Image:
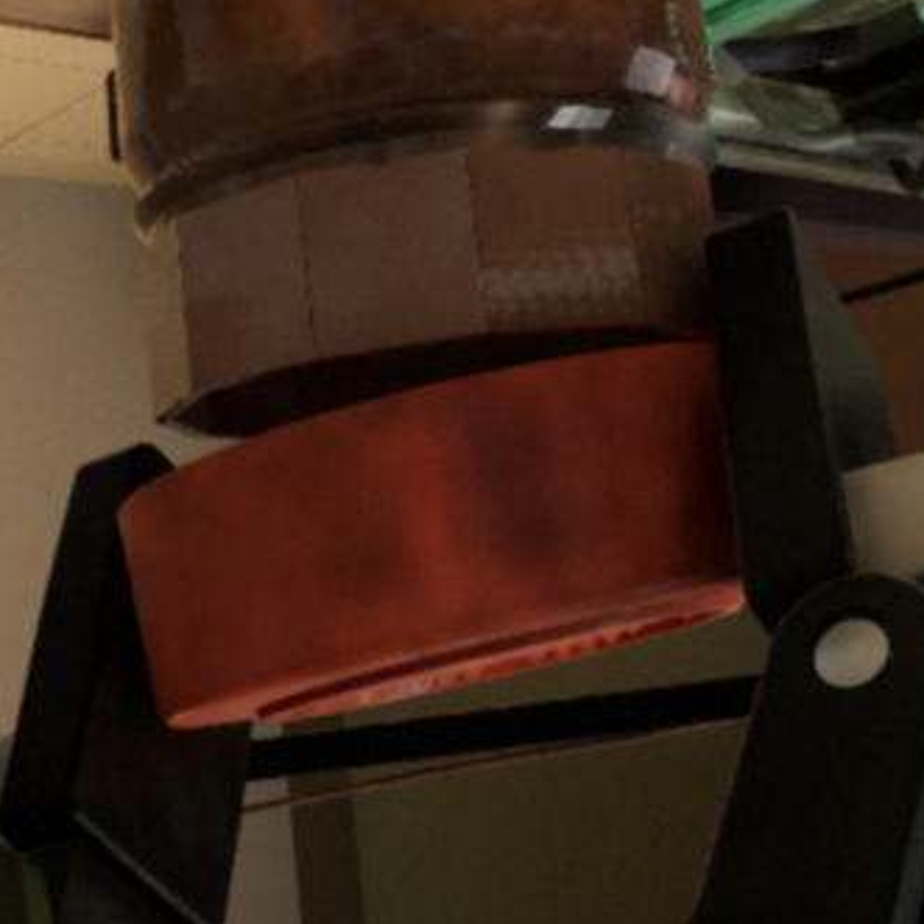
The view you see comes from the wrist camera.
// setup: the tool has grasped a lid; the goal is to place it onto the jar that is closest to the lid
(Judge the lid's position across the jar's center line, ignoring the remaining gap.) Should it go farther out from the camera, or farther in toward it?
Farther out from the camera, 4 mm.
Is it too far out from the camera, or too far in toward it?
Too far in toward the camera, 4 mm.
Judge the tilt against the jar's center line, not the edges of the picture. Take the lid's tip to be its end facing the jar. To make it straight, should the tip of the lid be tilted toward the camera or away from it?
The tip should be tilted 2° toward the camera.
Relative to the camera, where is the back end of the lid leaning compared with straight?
Toward the camera
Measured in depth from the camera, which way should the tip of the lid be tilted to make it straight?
Toward the camera
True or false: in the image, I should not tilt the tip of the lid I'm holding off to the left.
True
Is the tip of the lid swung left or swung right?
It's swung left.
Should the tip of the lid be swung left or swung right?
It should be swung right.
